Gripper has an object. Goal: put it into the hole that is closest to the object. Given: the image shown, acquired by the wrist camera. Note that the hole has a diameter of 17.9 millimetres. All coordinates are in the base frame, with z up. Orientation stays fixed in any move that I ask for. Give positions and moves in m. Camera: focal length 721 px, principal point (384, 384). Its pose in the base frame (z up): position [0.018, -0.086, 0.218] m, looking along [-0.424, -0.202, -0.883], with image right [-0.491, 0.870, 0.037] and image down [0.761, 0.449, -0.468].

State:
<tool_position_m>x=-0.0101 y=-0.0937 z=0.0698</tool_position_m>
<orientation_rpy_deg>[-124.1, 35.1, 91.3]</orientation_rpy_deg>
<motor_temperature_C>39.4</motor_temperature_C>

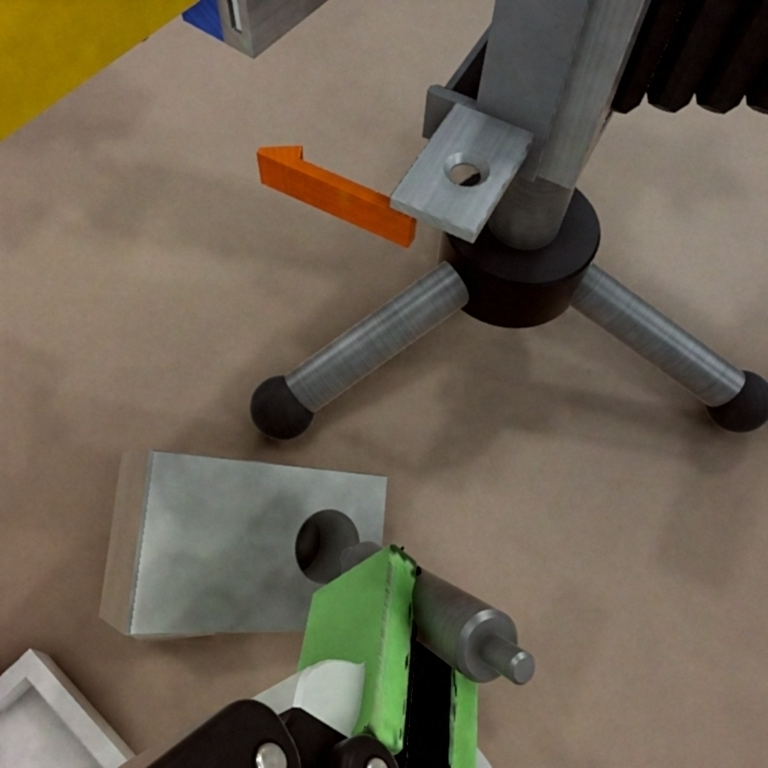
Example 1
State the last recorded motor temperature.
39.4 C
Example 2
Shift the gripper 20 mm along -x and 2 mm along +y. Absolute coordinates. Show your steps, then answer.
Now at x=-0.0101 y=-0.0937 z=0.0698
Move by x=-0.0200 y=0.0020 z=0.0000
x: -0.0101 - 0.0200 = -0.0301
y: -0.0937 + 0.0020 = -0.0917
z: 0.0698 + 0.0000 = 0.0698
Answer: x=-0.0301 y=-0.0917 z=0.0698
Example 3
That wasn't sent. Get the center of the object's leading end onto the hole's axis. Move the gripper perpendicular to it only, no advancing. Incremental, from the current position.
x=-0.0005 y=-0.0022 z=0.0016
